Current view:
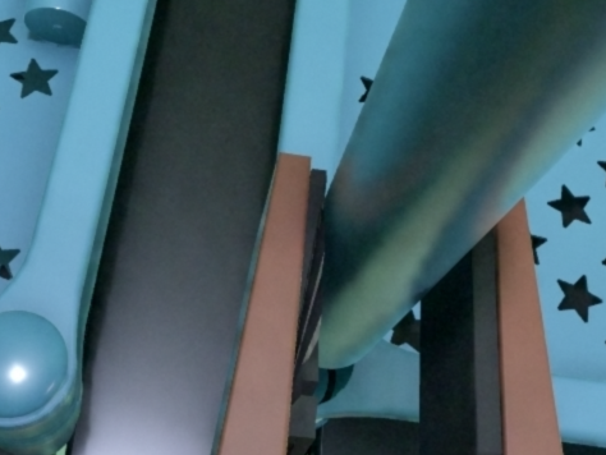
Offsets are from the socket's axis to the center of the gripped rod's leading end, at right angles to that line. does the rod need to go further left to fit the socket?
yes
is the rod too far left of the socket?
no
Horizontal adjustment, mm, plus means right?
-2.2 mm
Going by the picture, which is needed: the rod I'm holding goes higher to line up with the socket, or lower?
lower
